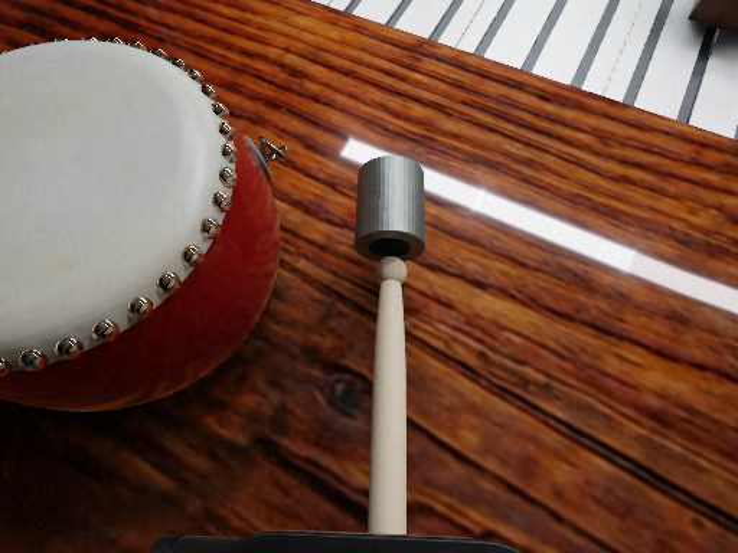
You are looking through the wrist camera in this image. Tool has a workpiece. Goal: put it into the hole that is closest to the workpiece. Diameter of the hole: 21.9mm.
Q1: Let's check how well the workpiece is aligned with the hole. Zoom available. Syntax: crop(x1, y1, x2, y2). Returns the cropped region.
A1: crop(300, 220, 460, 380)
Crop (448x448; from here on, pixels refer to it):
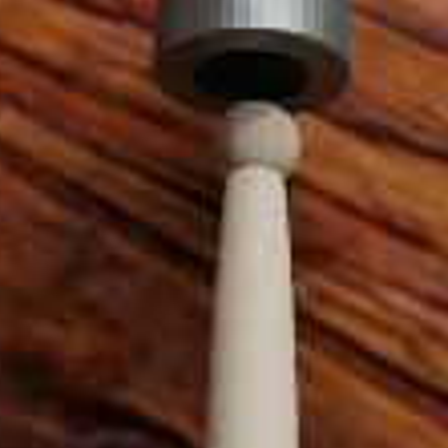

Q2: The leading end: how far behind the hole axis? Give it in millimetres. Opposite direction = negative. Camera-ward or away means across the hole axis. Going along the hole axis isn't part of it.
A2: 6.9

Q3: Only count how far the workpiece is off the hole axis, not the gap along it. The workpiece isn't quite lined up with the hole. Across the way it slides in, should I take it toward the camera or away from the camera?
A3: toward

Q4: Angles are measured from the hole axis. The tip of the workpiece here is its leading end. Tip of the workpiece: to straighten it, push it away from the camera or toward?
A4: Toward

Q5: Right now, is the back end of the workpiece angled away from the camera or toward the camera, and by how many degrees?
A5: Toward the camera, 4.9 degrees

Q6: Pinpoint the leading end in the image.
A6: (256, 107)

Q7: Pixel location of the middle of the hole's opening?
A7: (251, 78)

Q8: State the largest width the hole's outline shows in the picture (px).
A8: 121 px

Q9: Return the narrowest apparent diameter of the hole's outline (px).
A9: 55 px

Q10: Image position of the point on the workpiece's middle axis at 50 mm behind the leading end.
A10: (252, 368)

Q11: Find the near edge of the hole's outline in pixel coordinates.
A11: (251, 49)

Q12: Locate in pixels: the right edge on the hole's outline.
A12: (312, 78)

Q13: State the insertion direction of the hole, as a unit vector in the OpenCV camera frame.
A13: [0.04, -0.92, 0.39]

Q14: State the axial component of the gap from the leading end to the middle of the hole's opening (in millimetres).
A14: 2.5 mm

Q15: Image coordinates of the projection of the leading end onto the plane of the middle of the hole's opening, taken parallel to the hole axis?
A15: (256, 94)

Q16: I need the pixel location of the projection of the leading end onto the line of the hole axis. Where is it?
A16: (251, 90)

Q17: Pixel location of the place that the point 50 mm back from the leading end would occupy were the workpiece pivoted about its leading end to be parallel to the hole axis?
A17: (251, 376)
